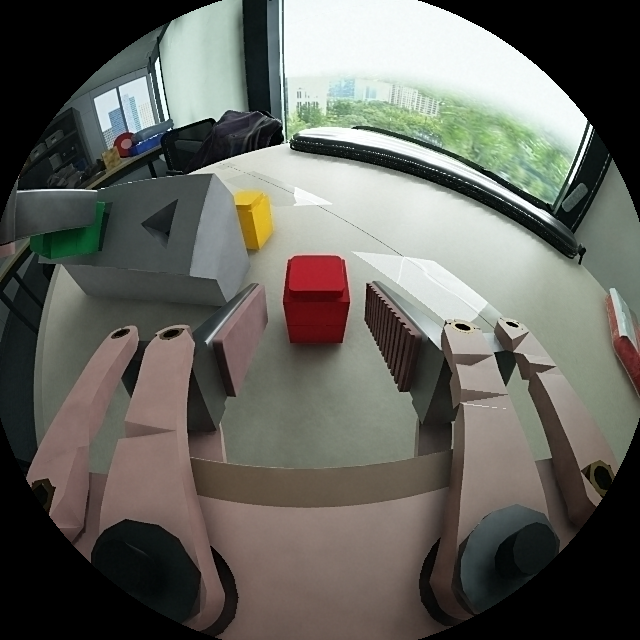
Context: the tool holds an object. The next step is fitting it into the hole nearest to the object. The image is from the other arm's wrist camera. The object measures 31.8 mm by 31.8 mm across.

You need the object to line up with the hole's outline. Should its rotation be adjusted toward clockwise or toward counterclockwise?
It should be adjusted toward counterclockwise.
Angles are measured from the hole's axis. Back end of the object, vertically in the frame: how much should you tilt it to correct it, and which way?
11°, up
